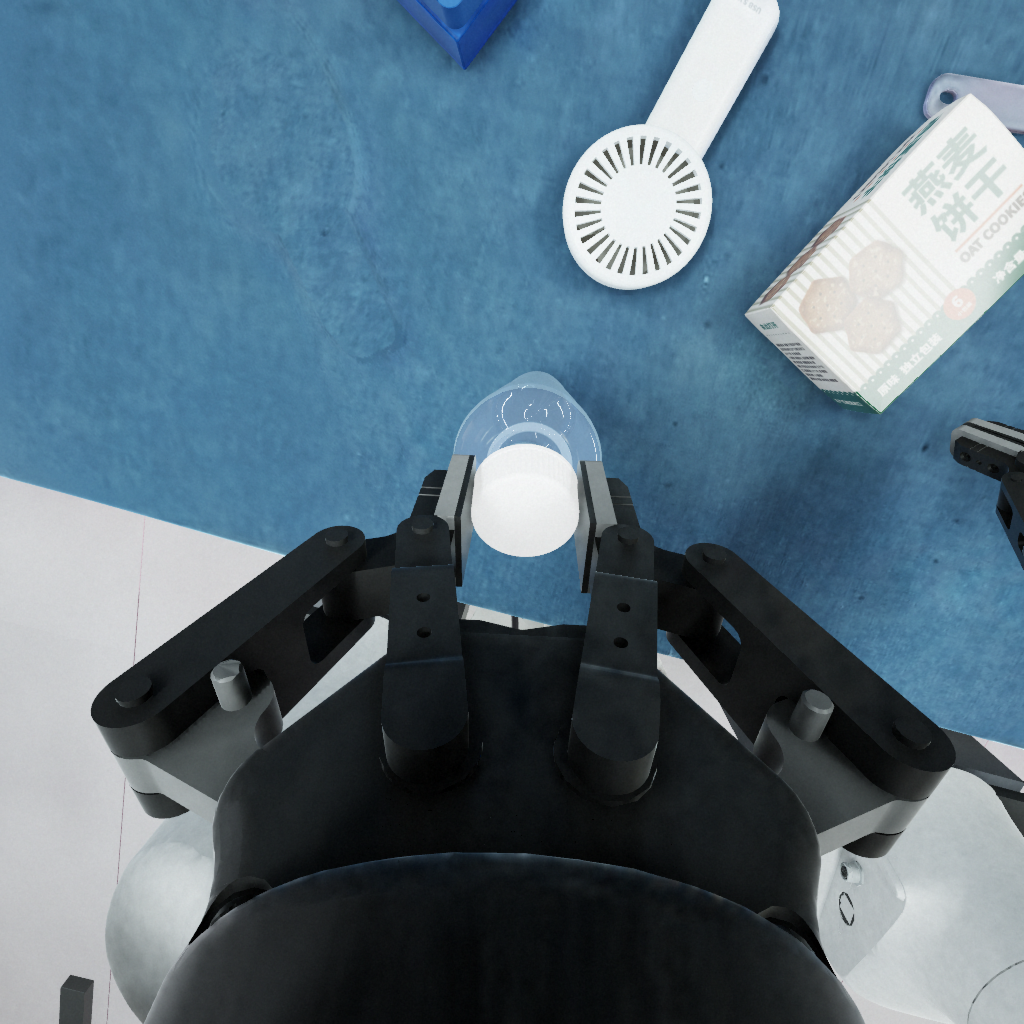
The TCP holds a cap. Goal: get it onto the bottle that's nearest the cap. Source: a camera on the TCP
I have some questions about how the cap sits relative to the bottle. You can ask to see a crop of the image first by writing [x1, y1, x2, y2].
[440, 390, 620, 570]
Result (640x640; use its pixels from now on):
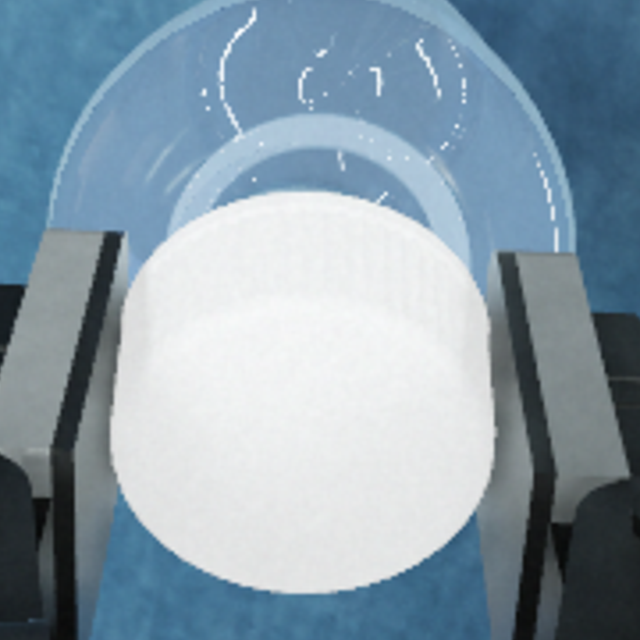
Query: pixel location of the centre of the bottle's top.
(316,271)
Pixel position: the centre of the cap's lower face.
(304,349)
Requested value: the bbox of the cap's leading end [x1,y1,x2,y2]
[118, 191, 489, 490]
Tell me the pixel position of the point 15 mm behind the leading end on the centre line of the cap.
(302,460)
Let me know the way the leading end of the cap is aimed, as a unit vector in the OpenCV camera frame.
[0.03, -0.63, 0.78]
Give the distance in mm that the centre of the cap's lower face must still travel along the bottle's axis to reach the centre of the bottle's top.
Unclear from nearly end-on: roughly 31 to 52 mm. A look from the side would help.
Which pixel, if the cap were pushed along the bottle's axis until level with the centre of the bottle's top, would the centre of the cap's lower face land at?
(313,275)
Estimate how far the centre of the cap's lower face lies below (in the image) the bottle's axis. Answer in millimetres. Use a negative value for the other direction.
0.5
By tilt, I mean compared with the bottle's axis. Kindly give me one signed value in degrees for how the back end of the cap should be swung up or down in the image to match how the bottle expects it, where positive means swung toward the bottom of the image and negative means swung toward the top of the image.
-24°
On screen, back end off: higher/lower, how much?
Lower, 24°
